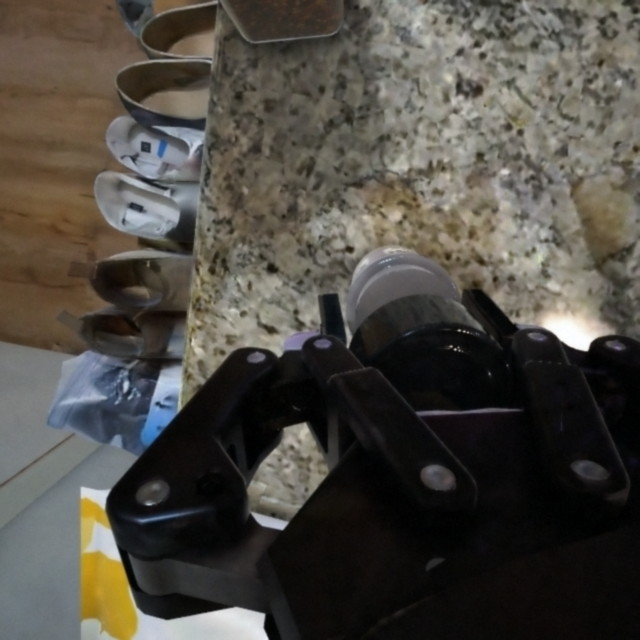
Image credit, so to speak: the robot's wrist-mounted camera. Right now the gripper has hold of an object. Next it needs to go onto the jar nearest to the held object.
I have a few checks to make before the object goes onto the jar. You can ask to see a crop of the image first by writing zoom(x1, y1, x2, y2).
zoom(290, 200, 550, 460)
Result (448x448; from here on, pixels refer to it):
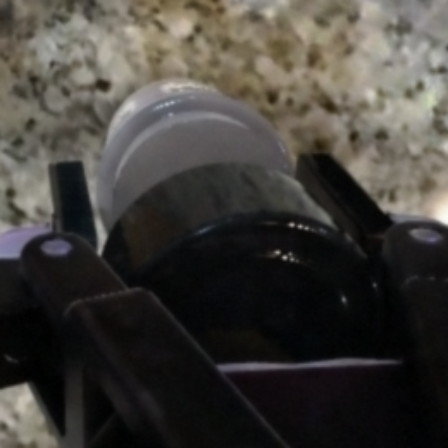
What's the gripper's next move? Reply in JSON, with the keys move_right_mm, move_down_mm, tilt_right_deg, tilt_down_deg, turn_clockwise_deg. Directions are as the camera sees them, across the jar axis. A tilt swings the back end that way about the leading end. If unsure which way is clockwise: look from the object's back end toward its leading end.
{"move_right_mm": -0.7, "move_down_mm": -7.3, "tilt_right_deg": -8, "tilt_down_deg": -13, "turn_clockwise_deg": 0}
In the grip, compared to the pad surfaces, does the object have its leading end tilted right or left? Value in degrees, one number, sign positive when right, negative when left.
-1
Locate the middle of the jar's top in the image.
(202, 209)
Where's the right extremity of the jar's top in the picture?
(296, 211)
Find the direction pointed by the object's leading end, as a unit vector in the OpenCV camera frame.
[-0.05, -0.41, 0.91]
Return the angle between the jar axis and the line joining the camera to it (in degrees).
13°
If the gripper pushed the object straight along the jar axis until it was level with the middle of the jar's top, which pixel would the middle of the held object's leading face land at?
(204, 242)
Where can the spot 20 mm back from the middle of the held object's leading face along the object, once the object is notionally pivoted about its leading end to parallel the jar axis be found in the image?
(231, 310)
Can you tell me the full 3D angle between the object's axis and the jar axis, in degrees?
15°
